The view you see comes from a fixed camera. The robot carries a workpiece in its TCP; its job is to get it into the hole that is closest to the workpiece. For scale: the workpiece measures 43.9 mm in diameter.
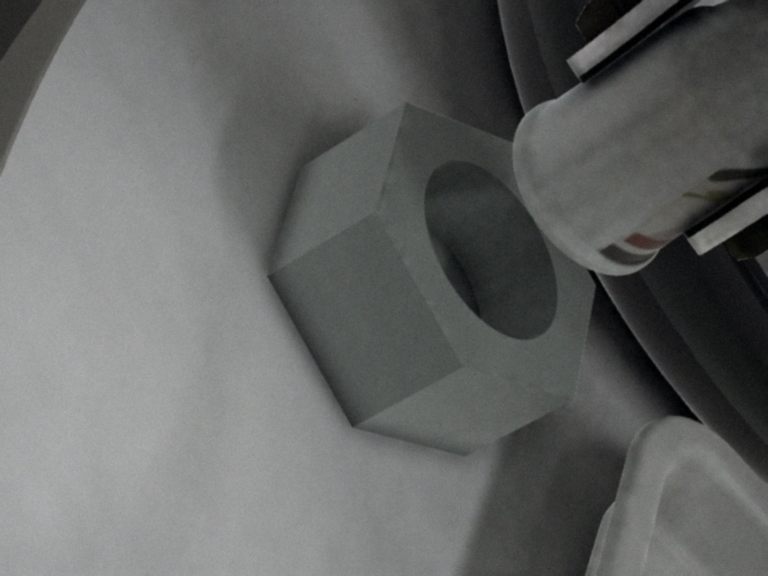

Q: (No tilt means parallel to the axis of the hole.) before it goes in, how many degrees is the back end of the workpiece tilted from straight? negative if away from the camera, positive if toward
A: +8.1°

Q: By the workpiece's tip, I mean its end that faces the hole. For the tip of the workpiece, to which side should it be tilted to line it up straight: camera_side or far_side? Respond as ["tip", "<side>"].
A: ["tip", "camera_side"]

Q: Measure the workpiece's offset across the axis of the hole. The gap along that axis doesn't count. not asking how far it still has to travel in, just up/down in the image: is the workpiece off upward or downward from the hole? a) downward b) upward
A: b

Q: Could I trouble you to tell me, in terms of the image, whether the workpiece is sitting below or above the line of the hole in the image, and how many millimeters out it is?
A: Above, 1.2 mm

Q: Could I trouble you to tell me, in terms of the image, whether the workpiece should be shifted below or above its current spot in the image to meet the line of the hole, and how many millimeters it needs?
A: Below, 1.2 mm

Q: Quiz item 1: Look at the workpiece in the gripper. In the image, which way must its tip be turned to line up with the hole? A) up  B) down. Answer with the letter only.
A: A

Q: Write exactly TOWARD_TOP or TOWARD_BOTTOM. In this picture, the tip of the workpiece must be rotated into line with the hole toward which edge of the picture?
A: TOWARD_TOP

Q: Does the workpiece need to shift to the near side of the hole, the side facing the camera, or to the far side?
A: near
